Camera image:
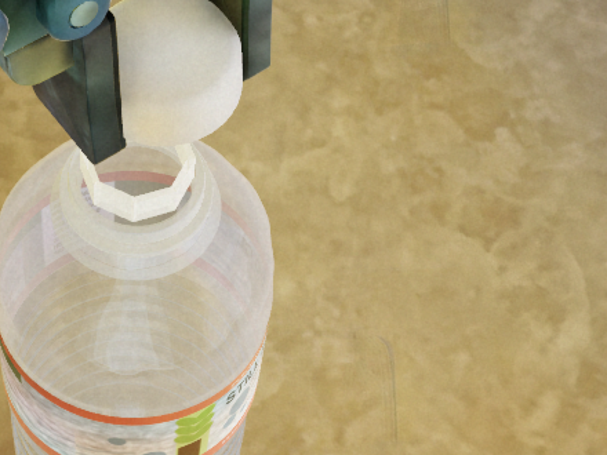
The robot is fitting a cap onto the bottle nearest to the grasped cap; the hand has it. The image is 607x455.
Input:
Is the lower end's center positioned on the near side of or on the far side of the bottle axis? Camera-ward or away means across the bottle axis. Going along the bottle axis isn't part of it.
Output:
near side

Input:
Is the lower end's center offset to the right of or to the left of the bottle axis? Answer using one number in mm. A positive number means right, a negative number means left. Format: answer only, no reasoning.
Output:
4.5

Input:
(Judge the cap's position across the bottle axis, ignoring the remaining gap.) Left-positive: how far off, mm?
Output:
-4.5 mm

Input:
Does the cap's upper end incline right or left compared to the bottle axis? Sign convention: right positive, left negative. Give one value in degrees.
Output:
-4
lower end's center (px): (165, 83)
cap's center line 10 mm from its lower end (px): (163, 49)
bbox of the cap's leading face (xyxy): [88, 23, 241, 146]
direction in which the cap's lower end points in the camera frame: [0.03, 0.48, 0.88]
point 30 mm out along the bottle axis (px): (141, 65)
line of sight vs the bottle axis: 32°
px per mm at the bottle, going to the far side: 4.3
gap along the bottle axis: 31.1 mm
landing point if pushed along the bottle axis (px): (159, 173)
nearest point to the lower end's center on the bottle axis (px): (141, 62)
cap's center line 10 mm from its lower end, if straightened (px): (166, 51)
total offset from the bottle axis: 6.3 mm
